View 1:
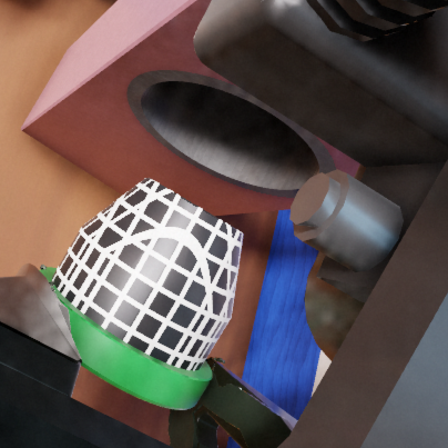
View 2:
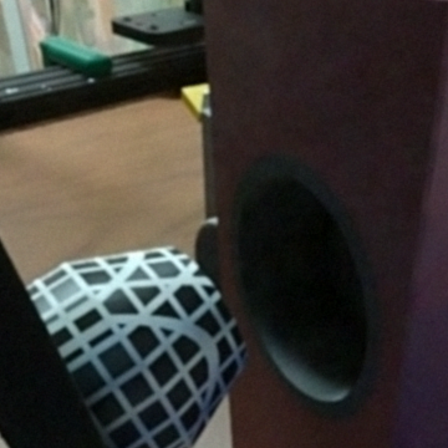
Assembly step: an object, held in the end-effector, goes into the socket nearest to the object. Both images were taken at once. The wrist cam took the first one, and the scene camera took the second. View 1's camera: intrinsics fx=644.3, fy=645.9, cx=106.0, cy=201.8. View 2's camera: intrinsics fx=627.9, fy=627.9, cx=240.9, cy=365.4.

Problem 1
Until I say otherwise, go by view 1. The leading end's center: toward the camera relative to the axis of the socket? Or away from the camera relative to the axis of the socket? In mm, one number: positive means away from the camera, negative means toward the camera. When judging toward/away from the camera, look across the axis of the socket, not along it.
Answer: -2.5
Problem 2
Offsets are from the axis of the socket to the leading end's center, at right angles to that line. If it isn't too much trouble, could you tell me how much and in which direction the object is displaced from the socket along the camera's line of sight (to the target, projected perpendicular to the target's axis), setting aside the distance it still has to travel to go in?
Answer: 2.5 mm toward the camera
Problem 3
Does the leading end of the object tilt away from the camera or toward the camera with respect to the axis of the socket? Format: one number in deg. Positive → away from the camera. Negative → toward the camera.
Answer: -17
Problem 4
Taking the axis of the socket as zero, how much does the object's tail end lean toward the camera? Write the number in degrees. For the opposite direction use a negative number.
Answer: -17
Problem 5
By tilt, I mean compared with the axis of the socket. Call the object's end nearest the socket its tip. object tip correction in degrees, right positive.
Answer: -4
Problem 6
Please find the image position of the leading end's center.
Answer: (195, 204)
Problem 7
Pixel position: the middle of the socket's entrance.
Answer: (226, 139)
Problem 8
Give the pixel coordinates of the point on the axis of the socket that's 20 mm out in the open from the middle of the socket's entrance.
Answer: (188, 213)
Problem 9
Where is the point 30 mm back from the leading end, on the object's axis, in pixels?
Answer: (126, 319)
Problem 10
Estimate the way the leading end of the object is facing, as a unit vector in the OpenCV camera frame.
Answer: [0.51, -0.86, -0.06]
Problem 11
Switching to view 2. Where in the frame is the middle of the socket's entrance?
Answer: (294, 292)
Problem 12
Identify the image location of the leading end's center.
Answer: (207, 306)
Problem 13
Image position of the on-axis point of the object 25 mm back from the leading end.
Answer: (89, 384)
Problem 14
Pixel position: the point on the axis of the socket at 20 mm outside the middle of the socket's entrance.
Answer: (201, 322)
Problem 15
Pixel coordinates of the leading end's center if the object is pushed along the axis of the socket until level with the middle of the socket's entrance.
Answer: (292, 279)
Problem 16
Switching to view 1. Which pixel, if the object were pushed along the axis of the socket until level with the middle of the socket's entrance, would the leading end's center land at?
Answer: (229, 136)
